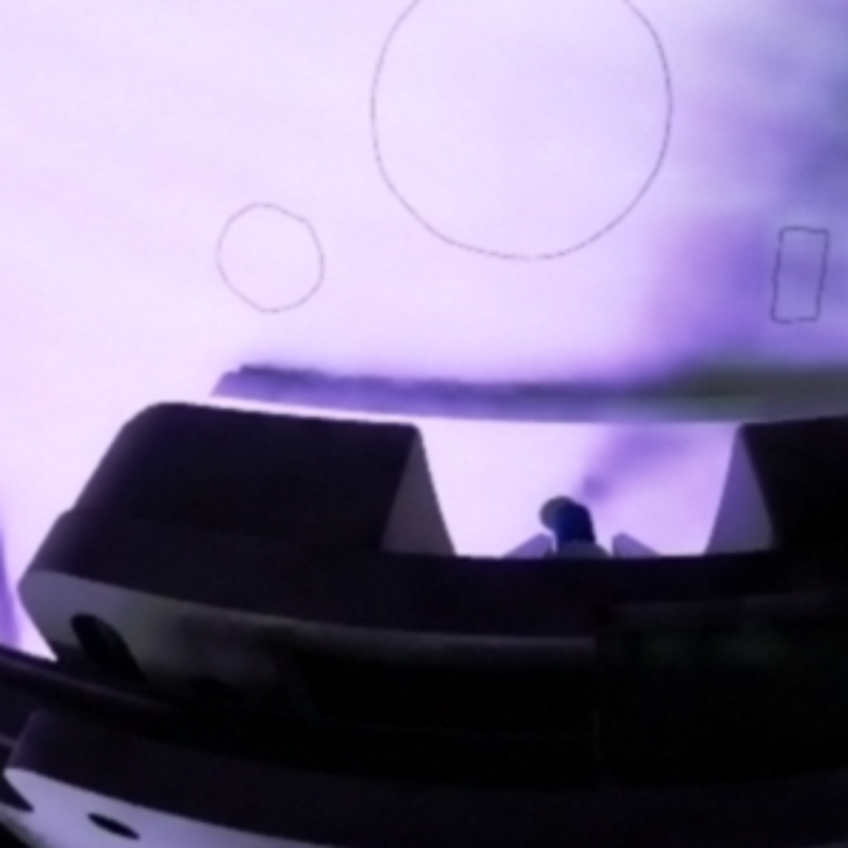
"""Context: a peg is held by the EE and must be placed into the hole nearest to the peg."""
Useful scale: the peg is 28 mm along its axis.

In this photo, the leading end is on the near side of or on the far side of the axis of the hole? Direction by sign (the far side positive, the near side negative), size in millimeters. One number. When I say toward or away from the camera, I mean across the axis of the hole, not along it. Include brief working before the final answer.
Leading end at (571, 517), hole at (560, 514)
Gap along the axis ≈ 7.0 mm
Pushed straight in, it lands at (566, 501)
Its miss has a component of 11.1 px to the near side
Scale that way ≈ 3.81 px/mm
Offset = 11.1 / 3.81 = 2.9 mm
Answer: -2.9
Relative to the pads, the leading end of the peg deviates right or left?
Left
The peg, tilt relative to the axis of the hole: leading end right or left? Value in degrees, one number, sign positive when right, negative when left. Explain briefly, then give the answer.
Leading end at (571, 517)
10 mm back along its center line: (575, 541)
If it were straight, that would be at (579, 543)
The difference has a component of 3.5 px left
At about 5.1 px/mm, that's 3.5 / 5.1 = 0.7 mm
Its rear end leans asin(0.7 / 10) = 4° that way, so its leading end points right
Answer: 4
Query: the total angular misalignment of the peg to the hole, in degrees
5
